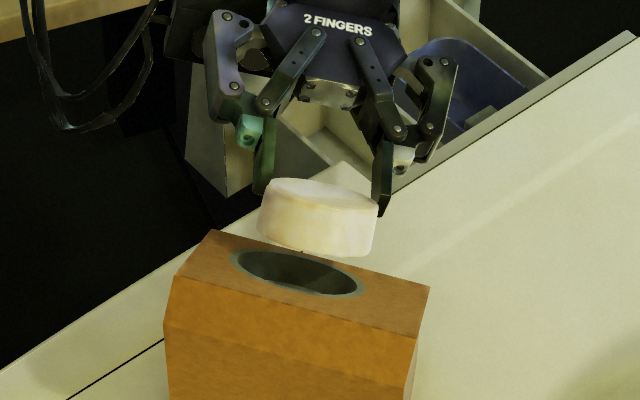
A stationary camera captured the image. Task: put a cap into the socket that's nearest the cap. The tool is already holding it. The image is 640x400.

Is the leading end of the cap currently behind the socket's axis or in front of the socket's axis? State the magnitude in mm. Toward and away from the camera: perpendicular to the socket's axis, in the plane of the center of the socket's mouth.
Behind, 2.7 mm

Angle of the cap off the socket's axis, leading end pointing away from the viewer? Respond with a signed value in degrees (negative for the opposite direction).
-1.5

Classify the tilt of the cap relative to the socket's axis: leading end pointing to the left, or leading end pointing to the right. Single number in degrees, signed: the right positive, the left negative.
1.2

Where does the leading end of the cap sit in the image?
(312,240)

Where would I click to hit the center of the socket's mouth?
(297,272)

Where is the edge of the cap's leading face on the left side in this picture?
(255,228)

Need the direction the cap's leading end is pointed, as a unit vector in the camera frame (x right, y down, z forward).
[-0.21, 0.96, 0.20]

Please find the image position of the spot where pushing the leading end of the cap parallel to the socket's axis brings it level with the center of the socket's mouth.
(304,273)

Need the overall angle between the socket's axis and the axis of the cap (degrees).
1.9°
